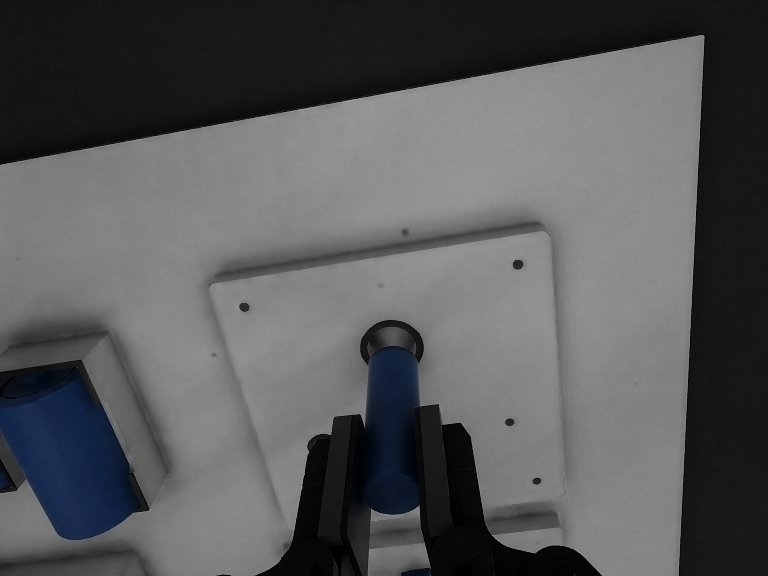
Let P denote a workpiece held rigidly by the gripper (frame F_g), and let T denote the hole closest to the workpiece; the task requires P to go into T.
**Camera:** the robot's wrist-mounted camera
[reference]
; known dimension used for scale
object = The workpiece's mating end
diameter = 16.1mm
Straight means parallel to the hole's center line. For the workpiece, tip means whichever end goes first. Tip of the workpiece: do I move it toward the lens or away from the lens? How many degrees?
Away from the lens, 9°
